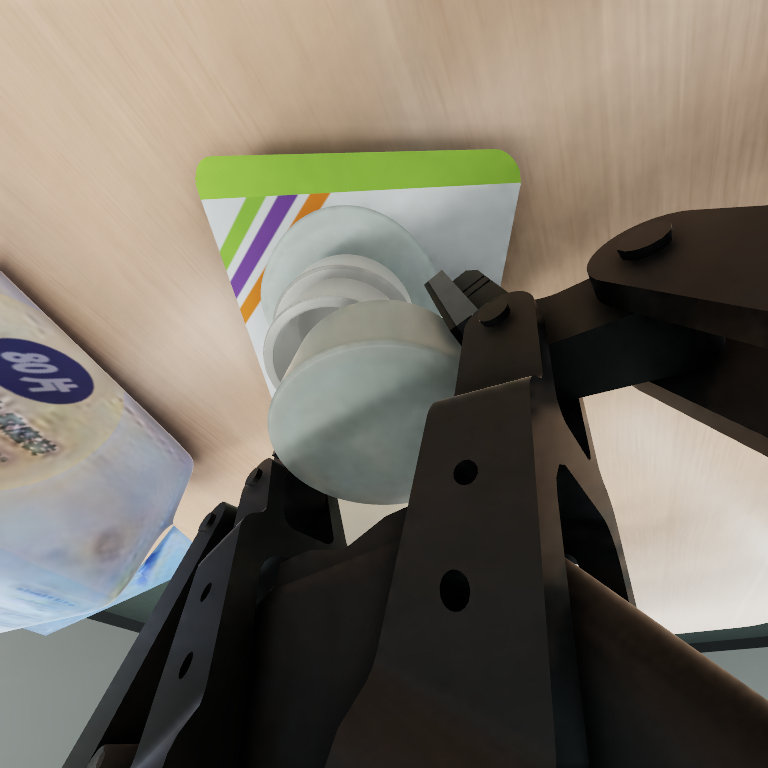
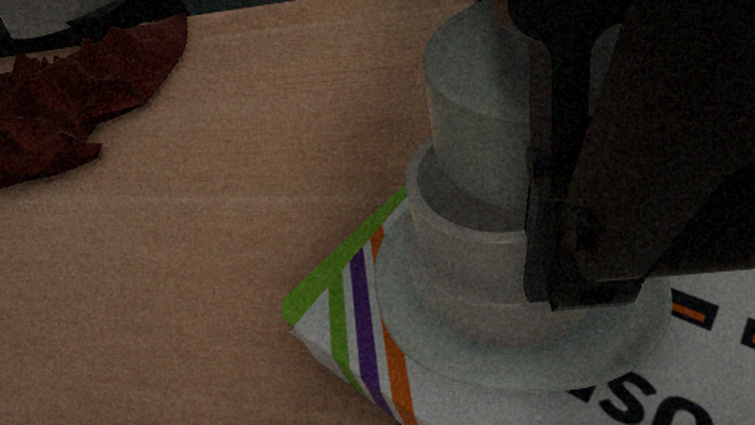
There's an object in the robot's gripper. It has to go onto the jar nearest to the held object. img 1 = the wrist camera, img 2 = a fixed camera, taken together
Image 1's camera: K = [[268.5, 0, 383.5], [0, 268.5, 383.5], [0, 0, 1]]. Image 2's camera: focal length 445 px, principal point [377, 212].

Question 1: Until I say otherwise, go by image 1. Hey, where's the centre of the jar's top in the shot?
[337, 369]
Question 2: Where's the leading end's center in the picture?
[383, 386]
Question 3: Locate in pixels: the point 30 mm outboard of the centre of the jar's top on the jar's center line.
[315, 445]
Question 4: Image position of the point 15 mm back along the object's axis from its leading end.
[383, 420]
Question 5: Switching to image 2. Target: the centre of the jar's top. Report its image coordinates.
[499, 167]
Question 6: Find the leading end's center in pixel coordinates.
[548, 131]
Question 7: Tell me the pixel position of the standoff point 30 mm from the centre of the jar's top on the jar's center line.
[496, 44]
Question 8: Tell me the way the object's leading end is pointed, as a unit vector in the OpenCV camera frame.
[0.19, 0.67, 0.71]
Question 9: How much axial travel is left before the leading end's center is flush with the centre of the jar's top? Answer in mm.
1.9 mm
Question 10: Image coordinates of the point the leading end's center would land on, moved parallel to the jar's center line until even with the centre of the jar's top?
[548, 138]
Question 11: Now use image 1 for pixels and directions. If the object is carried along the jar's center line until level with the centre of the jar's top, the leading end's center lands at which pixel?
[383, 382]
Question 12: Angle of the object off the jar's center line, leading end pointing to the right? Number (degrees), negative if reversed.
-1
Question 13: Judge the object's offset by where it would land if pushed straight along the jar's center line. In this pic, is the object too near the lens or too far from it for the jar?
Too far
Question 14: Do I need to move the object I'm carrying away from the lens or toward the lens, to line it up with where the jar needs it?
I need to move it toward the lens.
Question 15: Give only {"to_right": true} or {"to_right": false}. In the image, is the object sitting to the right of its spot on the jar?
{"to_right": true}
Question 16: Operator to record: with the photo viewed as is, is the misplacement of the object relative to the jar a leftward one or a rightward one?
Rightward
